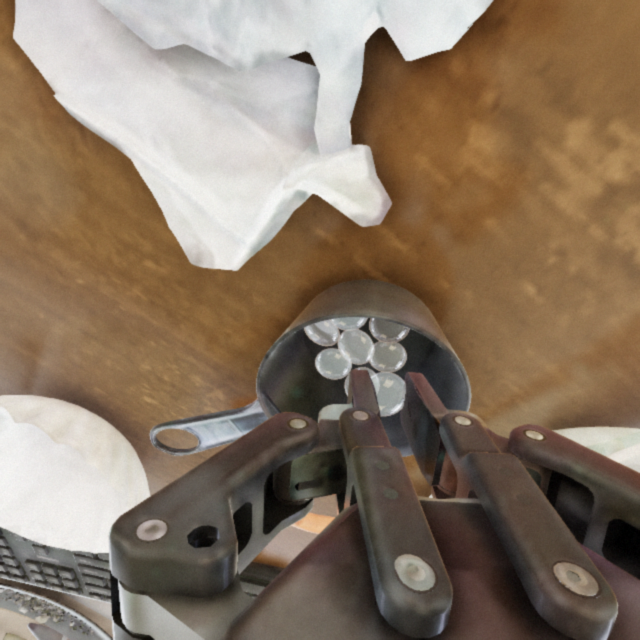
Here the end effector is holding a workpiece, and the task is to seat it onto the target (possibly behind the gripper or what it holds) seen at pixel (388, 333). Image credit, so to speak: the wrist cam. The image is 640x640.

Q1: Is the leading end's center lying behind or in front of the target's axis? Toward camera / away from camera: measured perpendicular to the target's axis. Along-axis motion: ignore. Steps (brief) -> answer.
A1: Leading end at (382, 389), target at (388, 333)
Gap along the axis ≈ 32.6 mm
Pushed straight on, it lands at (386, 339)
Its miss has a component of 6.1 px away from the viewer
Scale that way ≈ 1.69 px/mm
Offset = 6.1 / 1.69 = 3.6 mm
So: behind

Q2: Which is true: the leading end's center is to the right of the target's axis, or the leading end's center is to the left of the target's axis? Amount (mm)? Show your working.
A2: Leading end at (382, 389), target at (388, 333)
Gap along the axis ≈ 32.6 mm
Pushed straight on, it lands at (386, 339)
Its miss has a component of 2.6 px to the left
Scale that way ≈ 2.19 px/mm
Offset = 2.6 / 2.19 = 1.2 mm
So: left, 1.2 mm

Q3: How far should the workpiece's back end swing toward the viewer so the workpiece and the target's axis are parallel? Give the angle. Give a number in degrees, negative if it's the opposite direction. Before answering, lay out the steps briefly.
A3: Leading end at (382, 389)
10 mm back along its center line: (386, 403)
If it were straight, that would be at (381, 408)
The difference has a component of 4.5 px toward the viewer
At about 1.77 px/mm, that's 4.5 / 1.77 = 2.5 mm
Its back end leans asin(2.5 / 10) = 14° that way, so its leading end points away from the viewer
So: -14

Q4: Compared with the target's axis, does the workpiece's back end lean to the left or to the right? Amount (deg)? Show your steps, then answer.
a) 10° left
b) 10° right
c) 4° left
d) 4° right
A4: Leading end at (382, 389)
10 mm back along its center line: (386, 403)
If it were straight, that would be at (381, 408)
The difference has a component of 4.7 px to the right
At about 2.64 px/mm, that's 4.7 / 2.64 = 1.8 mm
Its back end leans asin(1.8 / 10) = 10° that way, so its leading end points to the left
So: b

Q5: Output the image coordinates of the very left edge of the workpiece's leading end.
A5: (360, 389)

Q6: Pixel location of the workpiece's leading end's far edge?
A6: (382, 408)

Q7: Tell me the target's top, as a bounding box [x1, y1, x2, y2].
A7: [376, 323, 401, 342]

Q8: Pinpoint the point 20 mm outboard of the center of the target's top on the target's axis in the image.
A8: (387, 362)

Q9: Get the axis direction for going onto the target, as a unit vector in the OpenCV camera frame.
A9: [0.16, -0.59, 0.79]
